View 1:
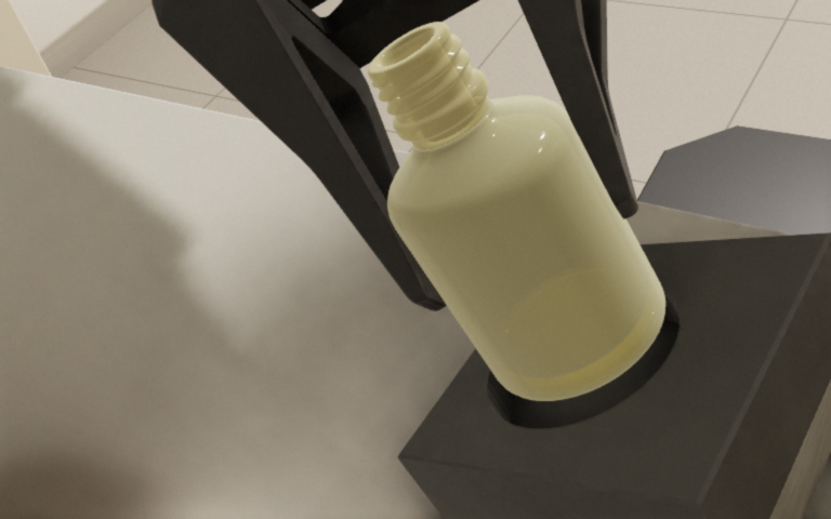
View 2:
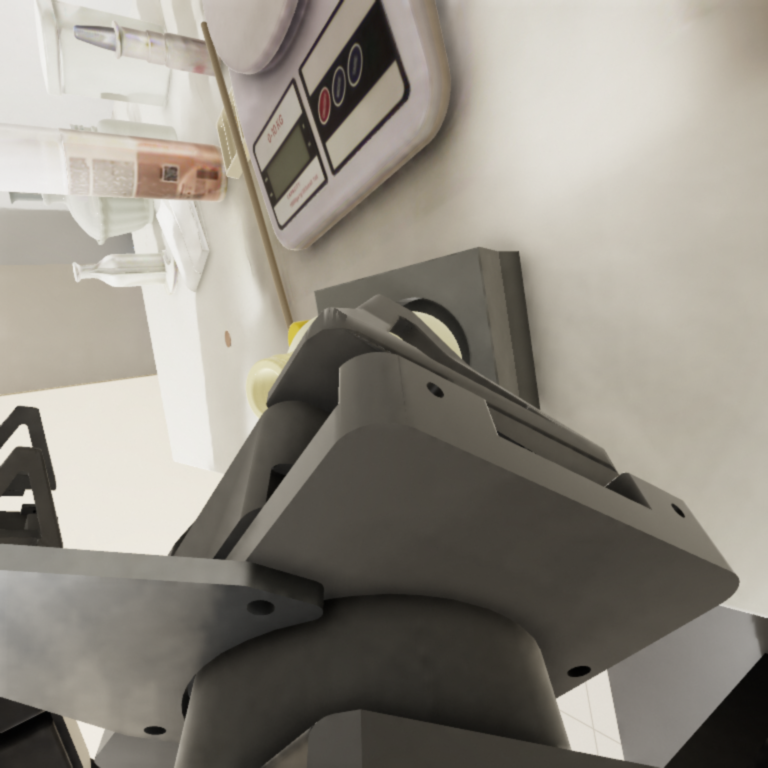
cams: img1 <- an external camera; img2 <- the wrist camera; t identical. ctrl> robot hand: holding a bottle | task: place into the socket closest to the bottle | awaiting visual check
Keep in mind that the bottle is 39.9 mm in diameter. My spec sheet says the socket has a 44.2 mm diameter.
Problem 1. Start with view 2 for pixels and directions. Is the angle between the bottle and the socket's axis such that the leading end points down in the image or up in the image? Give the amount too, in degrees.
down, 1.3°
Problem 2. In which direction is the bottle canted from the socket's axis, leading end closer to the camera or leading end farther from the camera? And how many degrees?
closer, 1.0°
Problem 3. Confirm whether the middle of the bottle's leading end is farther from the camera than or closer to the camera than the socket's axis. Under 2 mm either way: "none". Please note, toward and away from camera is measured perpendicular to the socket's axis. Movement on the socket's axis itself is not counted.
none
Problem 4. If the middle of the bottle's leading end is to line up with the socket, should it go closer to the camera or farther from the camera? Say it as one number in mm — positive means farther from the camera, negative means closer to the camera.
0.5
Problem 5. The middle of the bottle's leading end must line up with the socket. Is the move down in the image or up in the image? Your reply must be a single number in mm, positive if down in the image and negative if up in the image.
-3.1
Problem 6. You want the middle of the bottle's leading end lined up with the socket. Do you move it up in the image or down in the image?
up
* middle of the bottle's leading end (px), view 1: (580, 336)
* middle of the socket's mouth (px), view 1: (579, 350)
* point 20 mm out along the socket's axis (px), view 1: (536, 280)
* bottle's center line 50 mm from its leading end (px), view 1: (468, 151)
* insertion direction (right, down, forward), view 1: [0.50, 0.76, 0.42]
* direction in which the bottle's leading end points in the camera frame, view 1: [0.50, 0.74, 0.44]
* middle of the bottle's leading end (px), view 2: (415, 365)
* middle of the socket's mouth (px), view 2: (414, 357)
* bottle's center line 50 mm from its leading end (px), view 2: (329, 381)
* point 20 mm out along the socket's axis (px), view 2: (386, 363)
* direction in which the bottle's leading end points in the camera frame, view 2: [0.55, -0.12, 0.82]
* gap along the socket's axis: 1.2 mm
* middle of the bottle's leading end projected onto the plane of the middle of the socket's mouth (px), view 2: (417, 365)
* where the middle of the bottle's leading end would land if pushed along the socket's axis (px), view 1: (583, 340)
